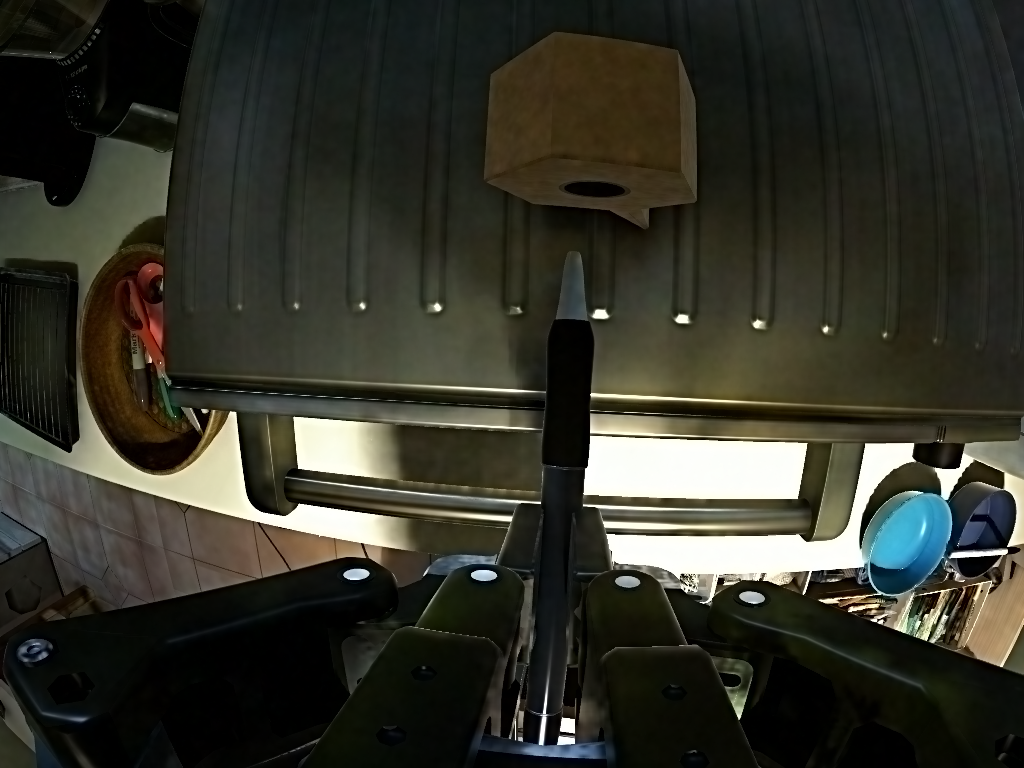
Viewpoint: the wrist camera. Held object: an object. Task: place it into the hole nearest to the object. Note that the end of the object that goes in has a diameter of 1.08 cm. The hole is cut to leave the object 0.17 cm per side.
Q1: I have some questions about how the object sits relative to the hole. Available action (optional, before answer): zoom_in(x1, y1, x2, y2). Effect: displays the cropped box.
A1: zoom_in(350, 10, 720, 380)
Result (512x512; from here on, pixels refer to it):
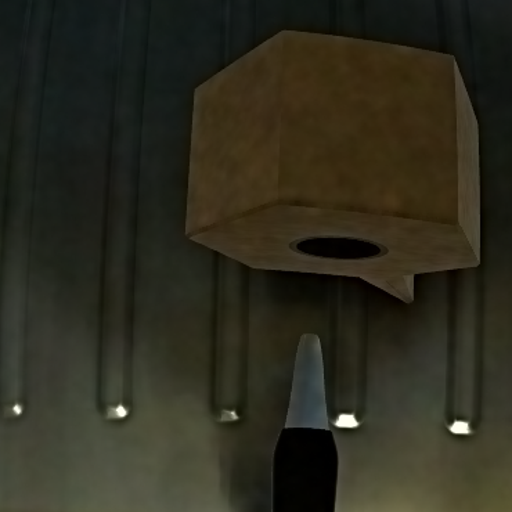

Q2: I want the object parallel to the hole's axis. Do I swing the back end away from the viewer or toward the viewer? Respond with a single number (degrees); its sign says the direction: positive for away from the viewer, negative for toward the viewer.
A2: 8

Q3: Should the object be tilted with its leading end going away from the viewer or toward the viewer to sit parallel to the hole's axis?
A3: Toward

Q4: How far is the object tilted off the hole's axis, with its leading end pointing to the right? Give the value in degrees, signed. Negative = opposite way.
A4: -1

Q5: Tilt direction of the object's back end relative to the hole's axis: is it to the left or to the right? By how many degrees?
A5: Right, 1 degree

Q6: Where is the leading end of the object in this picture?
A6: [309, 335]

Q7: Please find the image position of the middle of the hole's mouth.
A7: [338, 248]

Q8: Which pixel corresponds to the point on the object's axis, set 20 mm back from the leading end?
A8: [305, 455]

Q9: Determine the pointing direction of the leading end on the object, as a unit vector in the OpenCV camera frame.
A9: [0.05, -1.00, -0.02]

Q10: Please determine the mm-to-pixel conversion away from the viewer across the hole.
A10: 1.4

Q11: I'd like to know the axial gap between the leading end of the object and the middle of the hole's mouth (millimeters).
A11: 15 mm

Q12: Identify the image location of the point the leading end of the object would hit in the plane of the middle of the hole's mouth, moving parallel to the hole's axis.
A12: [313, 246]

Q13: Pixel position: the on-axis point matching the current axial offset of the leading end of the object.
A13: [335, 337]

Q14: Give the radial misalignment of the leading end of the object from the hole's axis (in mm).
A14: 4 mm

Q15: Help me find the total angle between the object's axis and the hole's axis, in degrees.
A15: 8 degrees
